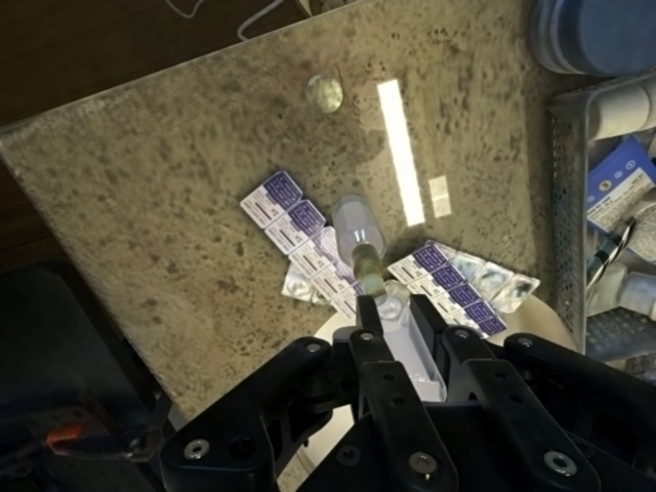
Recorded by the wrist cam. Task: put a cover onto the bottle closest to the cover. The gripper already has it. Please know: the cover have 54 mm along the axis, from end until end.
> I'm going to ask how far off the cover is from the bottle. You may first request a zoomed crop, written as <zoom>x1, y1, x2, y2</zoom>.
<zoom>310, 280, 470, 440</zoom>
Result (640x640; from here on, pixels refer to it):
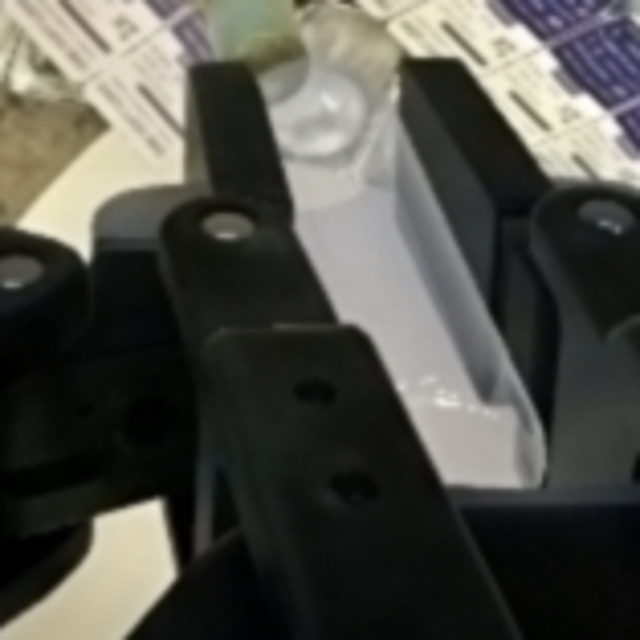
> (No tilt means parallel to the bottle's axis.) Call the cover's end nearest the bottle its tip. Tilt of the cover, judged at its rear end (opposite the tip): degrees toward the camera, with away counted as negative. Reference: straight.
5°
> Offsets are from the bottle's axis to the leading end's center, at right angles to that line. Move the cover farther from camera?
Yes
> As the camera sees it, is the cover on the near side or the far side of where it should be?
the near side
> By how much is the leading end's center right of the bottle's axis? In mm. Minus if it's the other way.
+3.1
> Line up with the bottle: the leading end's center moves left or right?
left
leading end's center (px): (309, 135)
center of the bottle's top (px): (266, 73)
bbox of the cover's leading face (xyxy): [222, 57, 397, 209]
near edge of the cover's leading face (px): (288, 60)
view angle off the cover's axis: 33 degrees
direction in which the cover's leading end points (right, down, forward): [-0.04, -0.35, 0.94]
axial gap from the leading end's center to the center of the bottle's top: 17.4 mm
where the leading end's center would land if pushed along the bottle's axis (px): (285, 55)
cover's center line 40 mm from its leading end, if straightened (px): (387, 388)
